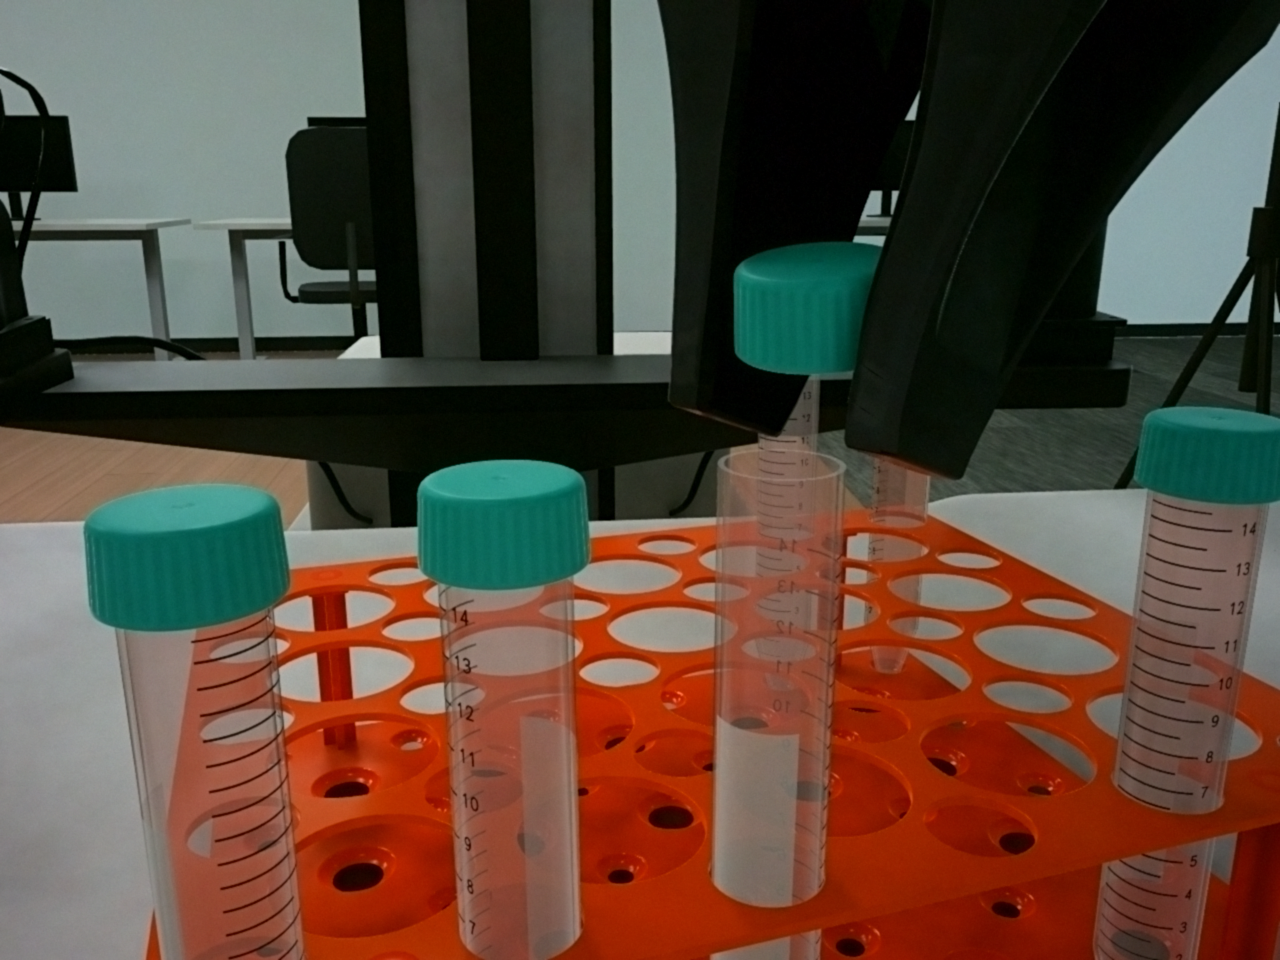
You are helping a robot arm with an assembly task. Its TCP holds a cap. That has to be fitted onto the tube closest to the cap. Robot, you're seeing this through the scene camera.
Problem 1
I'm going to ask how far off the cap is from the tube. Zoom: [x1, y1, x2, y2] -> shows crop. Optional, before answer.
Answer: [630, 210, 1040, 620]
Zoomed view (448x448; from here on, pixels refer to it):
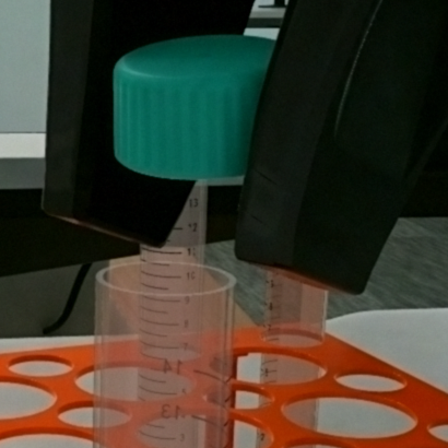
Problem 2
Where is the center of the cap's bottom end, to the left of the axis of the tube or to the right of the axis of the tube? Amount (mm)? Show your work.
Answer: Leading end at (208, 147), tube at (165, 277)
Gap along the axis ≈ 16.3 mm
Pushed straight on, it lands at (202, 287)
Its miss has a component of 37.1 px to the right
Scale that way ≈ 8.51 px/mm
Offset = 37.1 / 8.51 = 4.4 mm
Answer: 4.4 mm right
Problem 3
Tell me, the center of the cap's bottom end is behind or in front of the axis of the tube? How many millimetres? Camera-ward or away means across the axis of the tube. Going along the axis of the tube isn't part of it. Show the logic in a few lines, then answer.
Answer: Leading end at (208, 147), tube at (165, 277)
Gap along the axis ≈ 16.3 mm
Pushed straight on, it lands at (202, 287)
Its miss has a component of 8.1 px toward the viewer
Scale that way ≈ 2.11 px/mm
Offset = 8.1 / 2.11 = 3.8 mm
Answer: 3.8 mm in front
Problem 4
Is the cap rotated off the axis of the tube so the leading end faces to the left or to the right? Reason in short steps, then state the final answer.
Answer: Leading end at (208, 147)
10 mm back along its center line: (205, 61)
If it were straight, that would be at (212, 58)
The difference has a component of 6.9 px to the left
At about 9.17 px/mm, that's 6.9 / 9.17 = 0.8 mm
Its tail end leans asin(0.8 / 10) = 5° that way, so its leading end points to the right
Answer: Right
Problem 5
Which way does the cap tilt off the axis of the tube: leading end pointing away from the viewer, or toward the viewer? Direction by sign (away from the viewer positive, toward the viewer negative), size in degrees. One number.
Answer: 11
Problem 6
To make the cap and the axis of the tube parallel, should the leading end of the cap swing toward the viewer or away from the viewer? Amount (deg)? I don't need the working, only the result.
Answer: 11° toward
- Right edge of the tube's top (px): (236, 280)
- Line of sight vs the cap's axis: 71°
